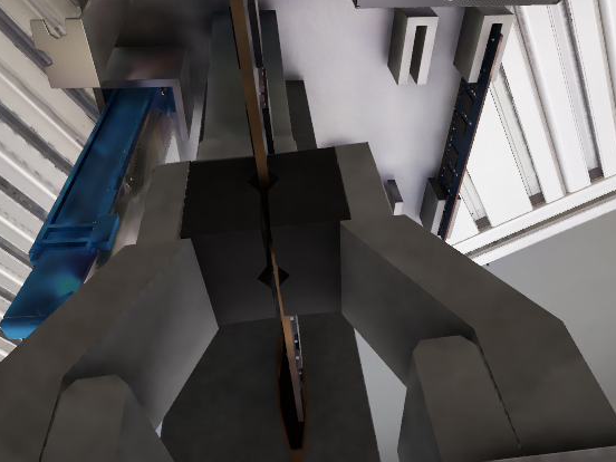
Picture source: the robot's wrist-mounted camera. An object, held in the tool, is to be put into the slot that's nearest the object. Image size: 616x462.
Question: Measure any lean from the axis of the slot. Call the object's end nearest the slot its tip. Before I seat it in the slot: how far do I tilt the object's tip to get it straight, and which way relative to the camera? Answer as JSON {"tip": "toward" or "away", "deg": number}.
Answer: {"tip": "toward", "deg": 3}

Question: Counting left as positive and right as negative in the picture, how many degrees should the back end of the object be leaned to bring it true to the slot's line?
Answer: -5°

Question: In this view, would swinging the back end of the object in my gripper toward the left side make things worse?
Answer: Yes

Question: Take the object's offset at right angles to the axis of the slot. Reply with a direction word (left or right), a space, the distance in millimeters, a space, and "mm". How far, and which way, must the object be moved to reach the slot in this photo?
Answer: left 1 mm

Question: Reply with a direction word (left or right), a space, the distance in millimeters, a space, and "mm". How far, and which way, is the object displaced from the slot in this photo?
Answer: right 1 mm

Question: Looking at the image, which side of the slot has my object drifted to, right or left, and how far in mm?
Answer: Right, 1 mm

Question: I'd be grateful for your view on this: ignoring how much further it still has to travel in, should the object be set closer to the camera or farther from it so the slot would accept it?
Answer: closer
